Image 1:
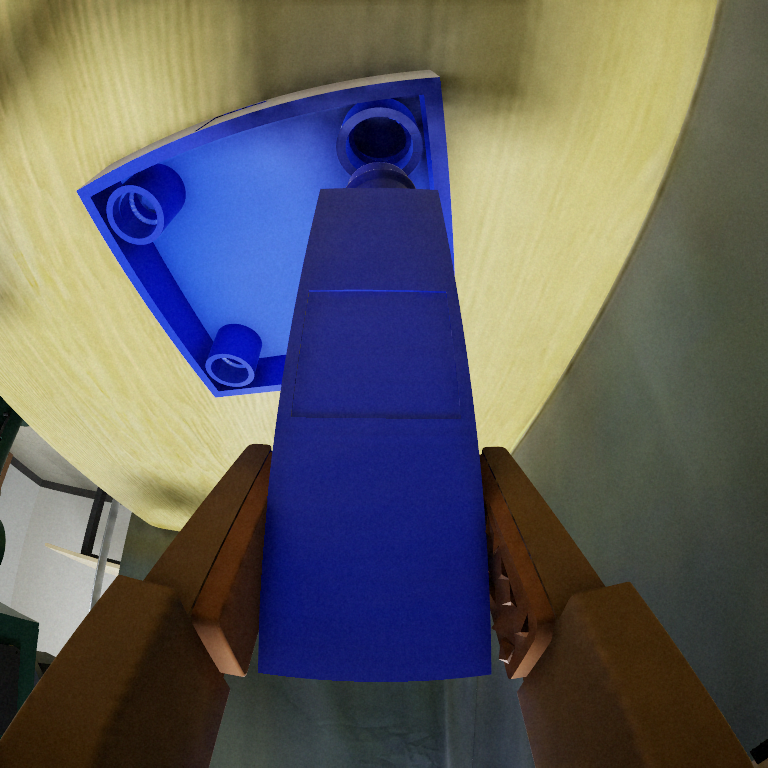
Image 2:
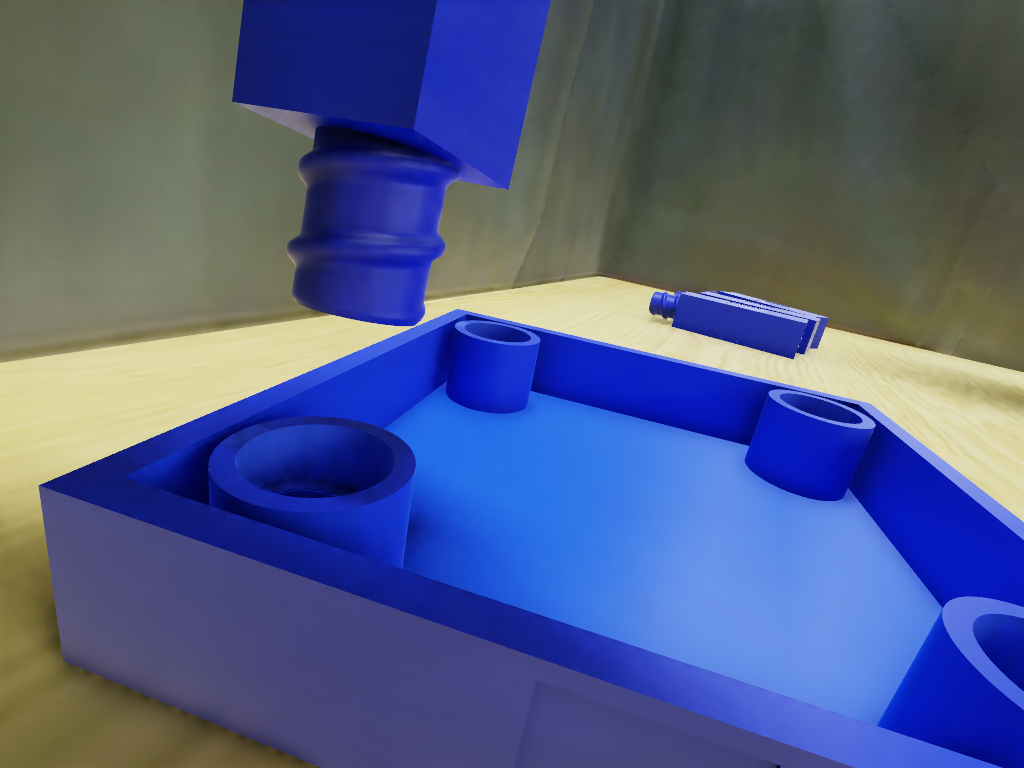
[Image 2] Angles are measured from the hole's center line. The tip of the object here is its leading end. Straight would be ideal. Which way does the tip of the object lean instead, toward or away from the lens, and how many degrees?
Toward the lens, 6°
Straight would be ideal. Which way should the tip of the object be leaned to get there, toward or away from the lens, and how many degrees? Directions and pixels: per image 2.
Away from the lens, 6°
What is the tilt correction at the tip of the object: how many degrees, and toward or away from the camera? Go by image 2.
6° away from the camera
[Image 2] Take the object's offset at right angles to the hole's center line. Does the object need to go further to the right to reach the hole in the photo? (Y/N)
N
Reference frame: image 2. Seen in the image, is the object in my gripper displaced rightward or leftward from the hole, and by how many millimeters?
Rightward, 4 mm
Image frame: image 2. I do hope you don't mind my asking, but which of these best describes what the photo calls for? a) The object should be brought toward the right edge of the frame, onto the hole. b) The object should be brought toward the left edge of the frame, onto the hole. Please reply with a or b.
b
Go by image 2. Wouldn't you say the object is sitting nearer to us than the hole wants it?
No
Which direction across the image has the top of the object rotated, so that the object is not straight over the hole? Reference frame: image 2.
Right
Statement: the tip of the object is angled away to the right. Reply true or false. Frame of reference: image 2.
false
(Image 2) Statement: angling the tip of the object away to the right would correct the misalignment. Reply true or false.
true
